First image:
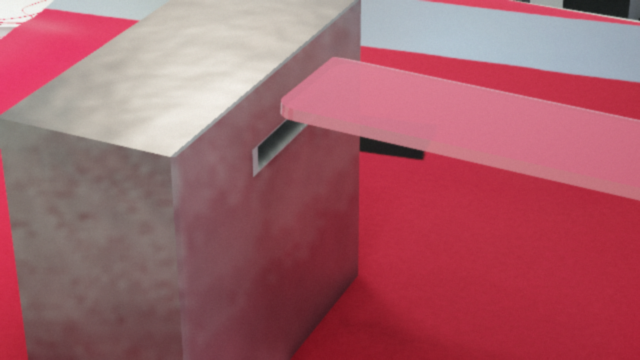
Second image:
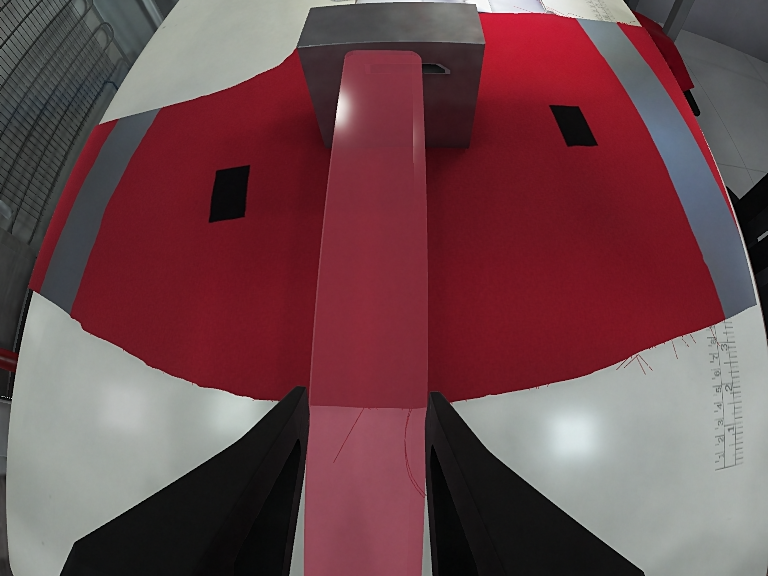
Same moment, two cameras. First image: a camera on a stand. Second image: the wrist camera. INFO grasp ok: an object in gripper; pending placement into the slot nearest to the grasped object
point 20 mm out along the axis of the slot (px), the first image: (376, 139)
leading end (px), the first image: (308, 82)
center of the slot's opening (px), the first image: (296, 123)
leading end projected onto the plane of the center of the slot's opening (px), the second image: (384, 42)
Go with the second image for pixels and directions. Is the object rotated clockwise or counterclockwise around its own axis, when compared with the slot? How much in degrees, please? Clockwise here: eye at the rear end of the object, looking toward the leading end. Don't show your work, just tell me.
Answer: clockwise, 3°
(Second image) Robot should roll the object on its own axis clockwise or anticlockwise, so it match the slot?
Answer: anticlockwise
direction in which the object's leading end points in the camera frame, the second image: [0.03, -0.95, 0.32]
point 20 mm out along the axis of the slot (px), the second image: (407, 93)
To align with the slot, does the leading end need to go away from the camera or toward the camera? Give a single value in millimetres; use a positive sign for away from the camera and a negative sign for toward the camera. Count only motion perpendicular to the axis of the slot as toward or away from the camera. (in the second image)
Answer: +15.6
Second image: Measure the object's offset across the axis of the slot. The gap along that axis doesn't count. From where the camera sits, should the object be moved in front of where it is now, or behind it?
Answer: behind
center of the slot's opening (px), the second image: (407, 68)
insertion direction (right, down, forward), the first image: [-0.91, -0.20, 0.37]
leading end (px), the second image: (383, 52)
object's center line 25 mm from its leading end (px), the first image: (417, 105)
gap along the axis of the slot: 8.3 mm
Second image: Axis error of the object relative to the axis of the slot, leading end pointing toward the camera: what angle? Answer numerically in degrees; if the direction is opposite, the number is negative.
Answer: +2
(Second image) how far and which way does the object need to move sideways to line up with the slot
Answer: 11.9 mm right
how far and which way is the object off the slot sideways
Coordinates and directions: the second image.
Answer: 11.9 mm left
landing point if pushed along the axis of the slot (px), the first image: (273, 75)
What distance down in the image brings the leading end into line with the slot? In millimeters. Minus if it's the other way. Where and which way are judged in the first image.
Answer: +9.4
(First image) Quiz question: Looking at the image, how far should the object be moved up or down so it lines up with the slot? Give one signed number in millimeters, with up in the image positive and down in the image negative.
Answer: -9.4 mm
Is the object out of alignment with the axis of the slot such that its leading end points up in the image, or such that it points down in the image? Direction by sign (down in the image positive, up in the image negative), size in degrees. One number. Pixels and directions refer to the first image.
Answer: -1
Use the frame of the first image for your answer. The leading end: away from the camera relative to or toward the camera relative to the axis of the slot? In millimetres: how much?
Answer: toward, 17.2 mm
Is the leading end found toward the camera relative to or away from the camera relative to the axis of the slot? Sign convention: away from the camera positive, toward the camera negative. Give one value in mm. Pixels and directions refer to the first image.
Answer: -17.2
